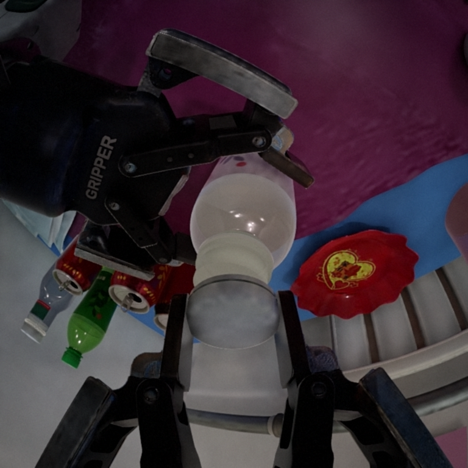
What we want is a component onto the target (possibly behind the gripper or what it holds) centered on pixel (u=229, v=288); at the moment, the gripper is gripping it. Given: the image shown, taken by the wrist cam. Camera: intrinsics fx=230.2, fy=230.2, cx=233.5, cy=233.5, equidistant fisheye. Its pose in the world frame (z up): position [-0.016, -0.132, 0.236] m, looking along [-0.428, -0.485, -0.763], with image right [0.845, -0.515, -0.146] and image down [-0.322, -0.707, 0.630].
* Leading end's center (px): (232, 306)
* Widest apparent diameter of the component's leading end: 89 px
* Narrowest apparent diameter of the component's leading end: 57 px
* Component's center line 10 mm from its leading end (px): (232, 324)
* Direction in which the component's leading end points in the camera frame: [0.01, -0.54, 0.84]
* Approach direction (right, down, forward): [0.15, -0.63, 0.76]
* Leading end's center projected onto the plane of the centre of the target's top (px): (235, 288)
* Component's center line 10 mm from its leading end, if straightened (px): (229, 325)
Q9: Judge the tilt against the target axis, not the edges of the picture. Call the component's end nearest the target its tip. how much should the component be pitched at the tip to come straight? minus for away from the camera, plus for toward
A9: +8.0°
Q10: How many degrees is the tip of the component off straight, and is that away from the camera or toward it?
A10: 8.0°, away from the camera
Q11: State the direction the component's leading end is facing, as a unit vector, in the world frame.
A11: [-0.18, -0.03, -0.98]
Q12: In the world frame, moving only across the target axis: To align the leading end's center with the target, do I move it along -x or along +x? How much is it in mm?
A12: 2.6 mm -x
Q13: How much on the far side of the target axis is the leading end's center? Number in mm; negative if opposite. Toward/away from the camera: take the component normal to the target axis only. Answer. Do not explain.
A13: -0.4
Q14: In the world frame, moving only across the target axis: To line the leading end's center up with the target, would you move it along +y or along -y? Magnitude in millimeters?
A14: 1.6 mm +y
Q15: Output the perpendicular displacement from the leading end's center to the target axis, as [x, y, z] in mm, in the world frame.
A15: [-2.6, 1.6, 0.0]
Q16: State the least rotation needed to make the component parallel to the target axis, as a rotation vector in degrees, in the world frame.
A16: [2, -10, 0]
